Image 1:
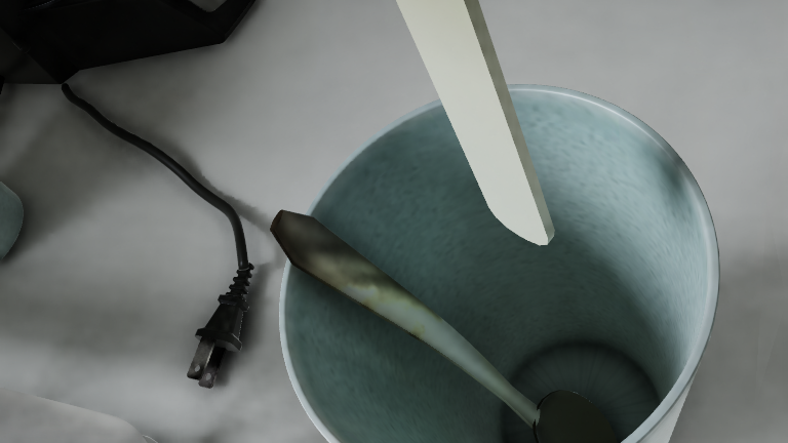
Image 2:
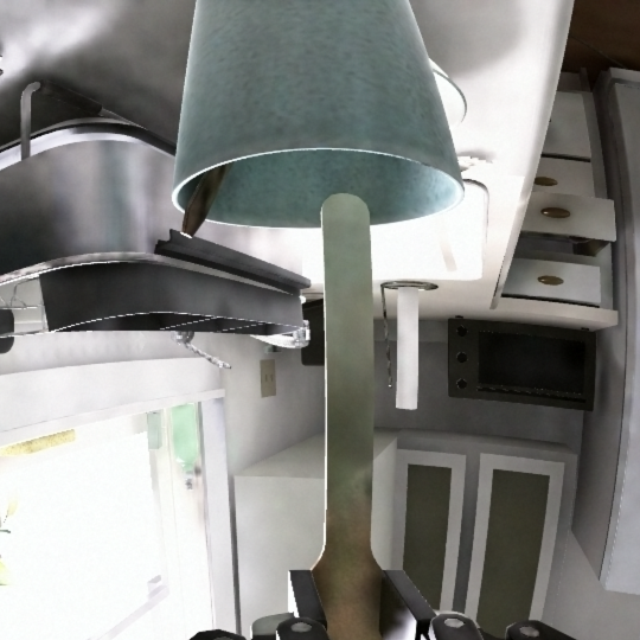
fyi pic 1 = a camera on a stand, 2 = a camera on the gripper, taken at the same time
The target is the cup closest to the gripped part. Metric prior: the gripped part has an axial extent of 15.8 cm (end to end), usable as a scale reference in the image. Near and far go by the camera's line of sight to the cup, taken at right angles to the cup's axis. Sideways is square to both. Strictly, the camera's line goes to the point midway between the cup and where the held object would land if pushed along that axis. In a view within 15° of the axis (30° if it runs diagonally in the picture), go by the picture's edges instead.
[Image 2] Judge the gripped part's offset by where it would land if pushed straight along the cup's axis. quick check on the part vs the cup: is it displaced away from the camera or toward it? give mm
toward the camera, 9 mm
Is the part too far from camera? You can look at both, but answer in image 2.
No
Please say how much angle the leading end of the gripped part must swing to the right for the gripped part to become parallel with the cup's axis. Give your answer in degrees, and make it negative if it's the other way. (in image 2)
-1
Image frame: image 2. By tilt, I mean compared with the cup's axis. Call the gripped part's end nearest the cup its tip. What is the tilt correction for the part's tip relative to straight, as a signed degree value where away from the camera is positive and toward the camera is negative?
-4°
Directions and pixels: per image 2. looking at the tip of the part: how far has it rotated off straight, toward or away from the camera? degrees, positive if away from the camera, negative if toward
+4°
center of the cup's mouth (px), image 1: (476, 266)
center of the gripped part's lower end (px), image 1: (527, 234)
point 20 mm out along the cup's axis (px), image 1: (445, 220)
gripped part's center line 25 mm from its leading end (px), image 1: (497, 159)
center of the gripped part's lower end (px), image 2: (344, 194)
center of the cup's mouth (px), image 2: (318, 197)
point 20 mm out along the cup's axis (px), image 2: (322, 256)
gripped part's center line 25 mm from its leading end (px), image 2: (347, 271)
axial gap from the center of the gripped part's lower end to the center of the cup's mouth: 2 mm
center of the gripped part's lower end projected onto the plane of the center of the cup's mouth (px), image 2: (343, 188)
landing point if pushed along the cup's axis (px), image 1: (529, 238)
